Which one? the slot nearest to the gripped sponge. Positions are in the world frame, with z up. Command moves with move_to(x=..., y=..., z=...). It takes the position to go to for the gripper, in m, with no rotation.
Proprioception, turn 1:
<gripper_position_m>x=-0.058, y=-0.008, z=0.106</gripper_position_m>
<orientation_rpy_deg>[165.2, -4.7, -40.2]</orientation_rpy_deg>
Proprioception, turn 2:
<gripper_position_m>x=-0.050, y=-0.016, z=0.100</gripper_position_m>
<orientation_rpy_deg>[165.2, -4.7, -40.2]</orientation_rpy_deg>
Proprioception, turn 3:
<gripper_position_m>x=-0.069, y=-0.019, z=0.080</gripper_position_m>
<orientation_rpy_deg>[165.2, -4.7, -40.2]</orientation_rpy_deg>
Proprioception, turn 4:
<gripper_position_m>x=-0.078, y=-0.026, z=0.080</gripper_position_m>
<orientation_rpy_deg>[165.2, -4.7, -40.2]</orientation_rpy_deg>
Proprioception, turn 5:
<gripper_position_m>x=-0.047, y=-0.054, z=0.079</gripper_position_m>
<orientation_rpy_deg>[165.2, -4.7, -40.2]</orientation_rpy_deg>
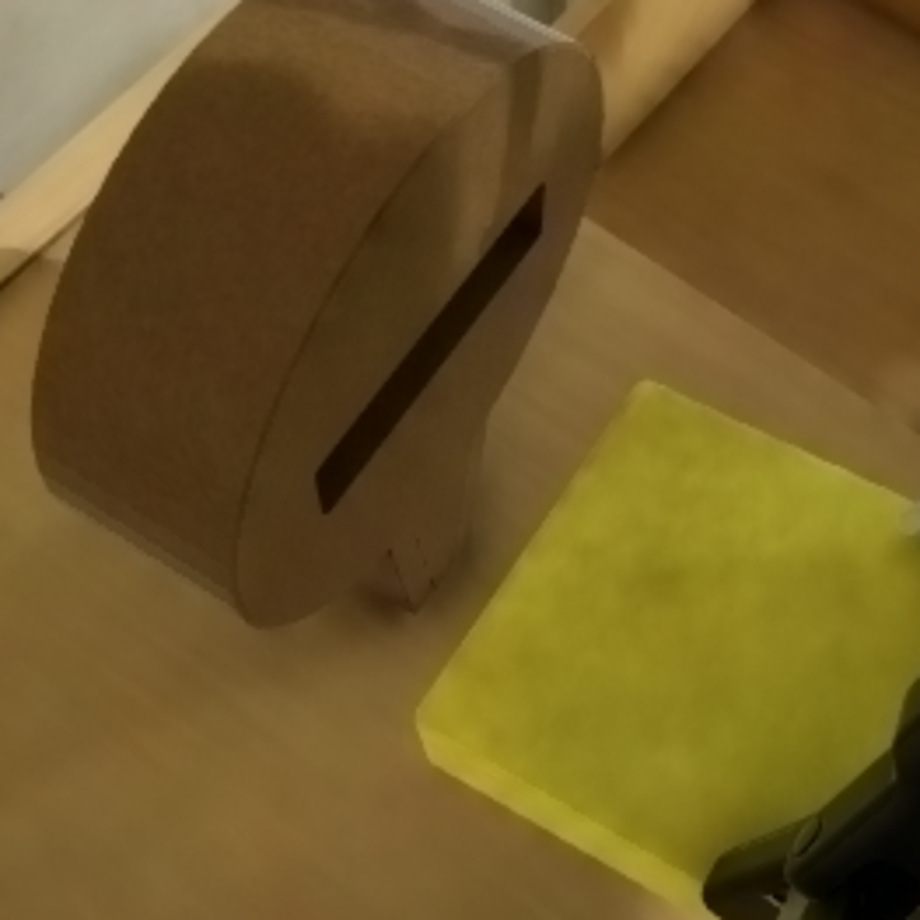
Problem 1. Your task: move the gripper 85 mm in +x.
move_to(x=0.038, y=-0.054, z=0.079)

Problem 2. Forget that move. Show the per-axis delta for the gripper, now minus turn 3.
x=0.022, y=-0.035, z=-0.001

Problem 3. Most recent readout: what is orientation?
[165.2, -4.7, -40.2]
